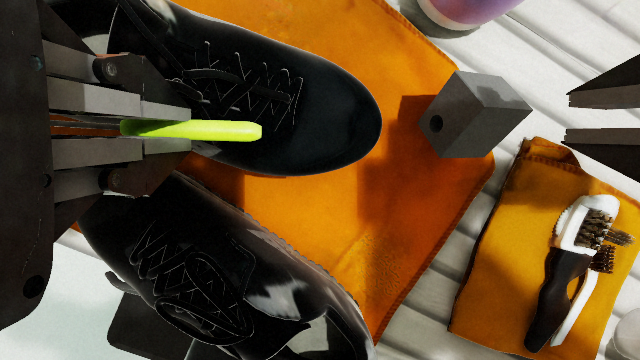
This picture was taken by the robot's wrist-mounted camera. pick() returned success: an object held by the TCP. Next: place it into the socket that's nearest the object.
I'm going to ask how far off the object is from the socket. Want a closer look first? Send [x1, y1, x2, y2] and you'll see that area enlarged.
[180, 0, 530, 350]
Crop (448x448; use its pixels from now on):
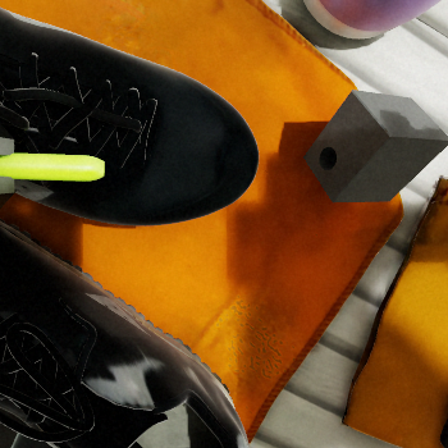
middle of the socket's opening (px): (327, 158)
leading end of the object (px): (104, 169)
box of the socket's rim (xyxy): [319, 146, 336, 170]
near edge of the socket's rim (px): (336, 158)
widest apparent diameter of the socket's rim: 24 px
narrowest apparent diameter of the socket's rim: 17 px
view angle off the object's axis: 89.9°
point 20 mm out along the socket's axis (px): (298, 157)
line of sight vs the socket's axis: 45.2°
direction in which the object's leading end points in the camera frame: [0.98, 0.01, 0.18]
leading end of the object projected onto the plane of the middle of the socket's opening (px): (336, 173)
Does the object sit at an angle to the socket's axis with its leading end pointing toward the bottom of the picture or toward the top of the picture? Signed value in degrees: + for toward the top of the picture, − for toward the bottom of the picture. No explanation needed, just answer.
-0.8
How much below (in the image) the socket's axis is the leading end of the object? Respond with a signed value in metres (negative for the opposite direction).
0.008
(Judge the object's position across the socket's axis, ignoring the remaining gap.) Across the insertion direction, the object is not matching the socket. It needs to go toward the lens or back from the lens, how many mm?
Back from the lens, 7 mm.
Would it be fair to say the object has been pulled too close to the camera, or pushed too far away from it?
pulled
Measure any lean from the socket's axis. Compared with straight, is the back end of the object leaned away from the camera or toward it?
Away from the camera
